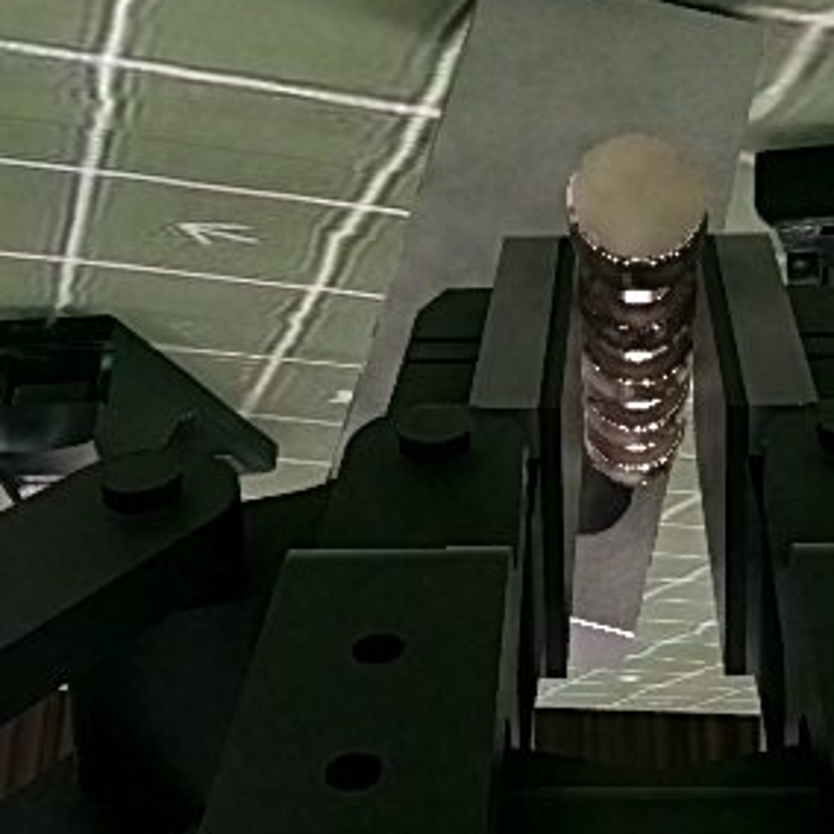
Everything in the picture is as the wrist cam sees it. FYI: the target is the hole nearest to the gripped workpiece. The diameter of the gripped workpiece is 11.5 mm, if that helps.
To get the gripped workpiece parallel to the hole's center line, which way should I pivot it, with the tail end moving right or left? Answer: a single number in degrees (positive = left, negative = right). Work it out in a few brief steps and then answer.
Leading end at (634, 455)
50 mm back along its center line: (636, 316)
If it were straight, that would be at (668, 324)
The difference has a component of 31.9 px left
At about 10.44 px/mm, that's 31.9 / 10.44 = 3.1 mm
Its tail end leans asin(3.1 / 50) = 4° that way, so its leading end points right
Answer: -4

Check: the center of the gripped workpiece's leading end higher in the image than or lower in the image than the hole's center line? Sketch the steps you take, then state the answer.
Leading end at (634, 455), hole at (582, 483)
Gap along the axis ≈ 1.0 mm
Pushed straight in, it lands at (633, 457)
Its miss has a component of 26.9 px up in the image
Scale that way ≈ 8.24 px/mm
Offset = 26.9 / 8.24 = 3.3 mm
Answer: Higher

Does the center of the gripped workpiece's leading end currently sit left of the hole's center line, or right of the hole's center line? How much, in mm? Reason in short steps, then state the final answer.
Leading end at (634, 455), hole at (582, 483)
Gap along the axis ≈ 1.0 mm
Pushed straight in, it lands at (633, 457)
Its miss has a component of 51.1 px right
Scale that way ≈ 8.23 px/mm
Offset = 51.1 / 8.23 = 6.2 mm
Answer: 6.2 mm right
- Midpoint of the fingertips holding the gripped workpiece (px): (637, 365)
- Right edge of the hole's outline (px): (633, 484)
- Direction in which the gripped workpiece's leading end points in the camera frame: [0.01, 0.47, 0.88]
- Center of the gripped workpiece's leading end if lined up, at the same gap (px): (582, 481)
